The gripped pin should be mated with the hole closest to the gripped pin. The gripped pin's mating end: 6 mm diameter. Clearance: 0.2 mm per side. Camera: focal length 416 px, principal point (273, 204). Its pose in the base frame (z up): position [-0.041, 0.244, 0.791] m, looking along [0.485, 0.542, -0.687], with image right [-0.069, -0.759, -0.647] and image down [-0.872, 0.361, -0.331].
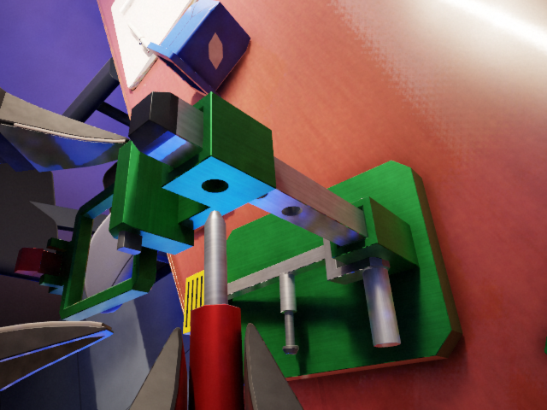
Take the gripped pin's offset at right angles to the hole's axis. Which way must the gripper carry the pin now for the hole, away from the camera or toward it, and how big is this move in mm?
Away from the camera, 7.5 mm.
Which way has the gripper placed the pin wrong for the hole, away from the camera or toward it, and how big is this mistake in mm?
Toward the camera, 7.5 mm.
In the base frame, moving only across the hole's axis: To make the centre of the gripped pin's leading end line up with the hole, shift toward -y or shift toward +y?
+y
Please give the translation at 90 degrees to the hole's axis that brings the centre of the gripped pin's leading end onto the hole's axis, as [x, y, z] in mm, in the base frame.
[0.2, 5.5, -5.1]
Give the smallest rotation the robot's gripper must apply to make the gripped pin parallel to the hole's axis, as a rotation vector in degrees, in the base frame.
[0, -3, -4]
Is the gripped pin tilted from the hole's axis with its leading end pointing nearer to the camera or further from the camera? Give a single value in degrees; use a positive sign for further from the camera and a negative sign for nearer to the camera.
5
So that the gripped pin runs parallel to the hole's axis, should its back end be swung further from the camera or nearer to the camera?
further
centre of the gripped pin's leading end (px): (215, 212)
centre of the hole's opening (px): (215, 185)
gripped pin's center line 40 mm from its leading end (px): (216, 357)
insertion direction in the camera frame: [-0.07, -0.88, 0.46]
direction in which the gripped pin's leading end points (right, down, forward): [-0.08, -0.84, 0.53]
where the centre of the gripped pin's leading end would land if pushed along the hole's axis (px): (214, 172)
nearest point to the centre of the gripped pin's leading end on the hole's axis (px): (215, 223)
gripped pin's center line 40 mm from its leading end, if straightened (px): (216, 360)
